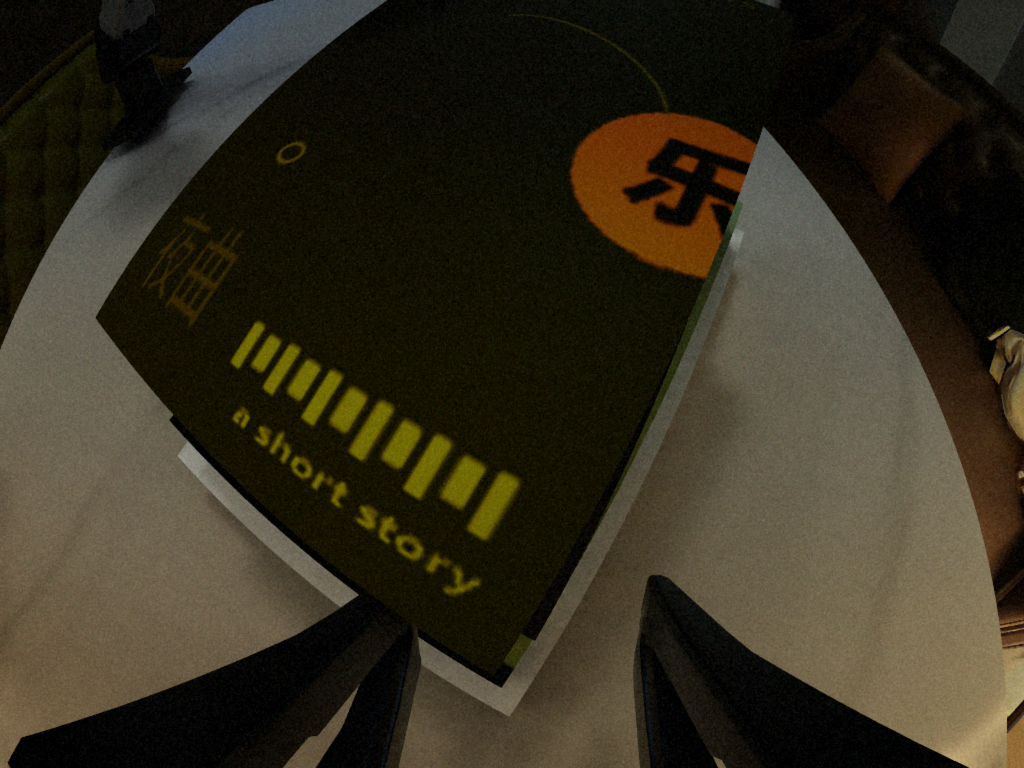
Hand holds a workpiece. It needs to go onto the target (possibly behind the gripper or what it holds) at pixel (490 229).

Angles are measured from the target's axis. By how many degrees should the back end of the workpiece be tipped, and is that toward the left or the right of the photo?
9°, toward the right.
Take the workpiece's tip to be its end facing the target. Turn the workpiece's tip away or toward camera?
toward
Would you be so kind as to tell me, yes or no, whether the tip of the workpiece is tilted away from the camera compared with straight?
Yes
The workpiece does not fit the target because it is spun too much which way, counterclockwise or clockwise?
clockwise
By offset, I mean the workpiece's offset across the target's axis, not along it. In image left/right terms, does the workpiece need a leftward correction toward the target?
No
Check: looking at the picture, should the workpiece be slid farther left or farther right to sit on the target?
Farther right
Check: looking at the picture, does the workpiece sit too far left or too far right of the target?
Too far left
